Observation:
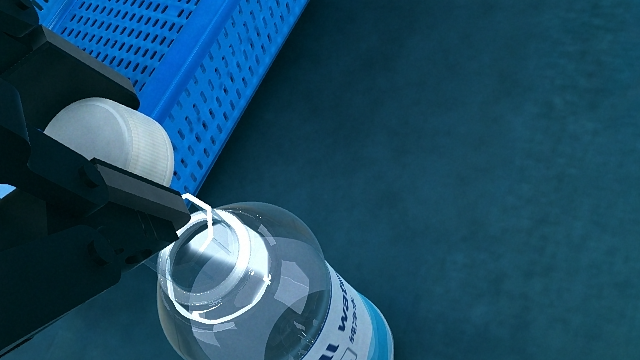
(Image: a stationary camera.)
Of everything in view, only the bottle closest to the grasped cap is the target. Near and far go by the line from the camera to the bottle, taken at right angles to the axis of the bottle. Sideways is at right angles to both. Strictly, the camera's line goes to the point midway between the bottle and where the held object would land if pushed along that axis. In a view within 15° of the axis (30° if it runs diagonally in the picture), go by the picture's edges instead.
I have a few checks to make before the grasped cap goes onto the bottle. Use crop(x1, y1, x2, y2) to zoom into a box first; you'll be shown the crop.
crop(20, 80, 290, 350)
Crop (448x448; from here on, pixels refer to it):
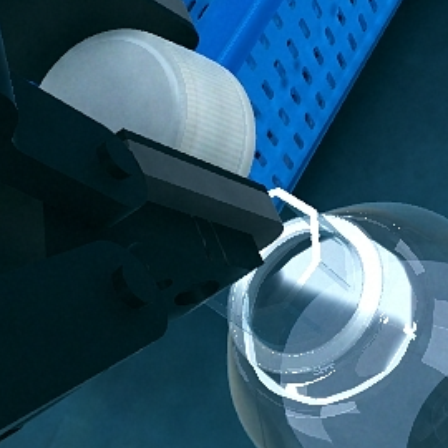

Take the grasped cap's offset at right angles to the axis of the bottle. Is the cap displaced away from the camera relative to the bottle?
Yes

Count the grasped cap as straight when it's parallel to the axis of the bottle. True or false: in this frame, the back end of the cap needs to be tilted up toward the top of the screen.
True

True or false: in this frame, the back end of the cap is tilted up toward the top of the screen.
False

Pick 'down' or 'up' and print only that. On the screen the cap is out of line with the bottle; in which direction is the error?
up

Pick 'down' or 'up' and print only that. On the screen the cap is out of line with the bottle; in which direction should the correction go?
down

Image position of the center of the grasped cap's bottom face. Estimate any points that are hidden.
x=171, y=151

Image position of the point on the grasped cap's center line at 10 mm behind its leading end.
x=130, y=134

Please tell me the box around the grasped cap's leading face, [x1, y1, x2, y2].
[90, 57, 257, 249]

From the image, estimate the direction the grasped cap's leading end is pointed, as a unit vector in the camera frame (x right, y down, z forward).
[0.36, 0.23, 0.90]

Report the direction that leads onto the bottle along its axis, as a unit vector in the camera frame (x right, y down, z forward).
[0.32, 0.45, 0.83]

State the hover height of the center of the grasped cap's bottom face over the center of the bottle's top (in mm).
28

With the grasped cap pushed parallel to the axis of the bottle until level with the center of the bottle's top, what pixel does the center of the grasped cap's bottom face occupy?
x=261, y=226

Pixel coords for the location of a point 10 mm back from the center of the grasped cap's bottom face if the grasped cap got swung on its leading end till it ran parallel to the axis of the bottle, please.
x=134, y=120
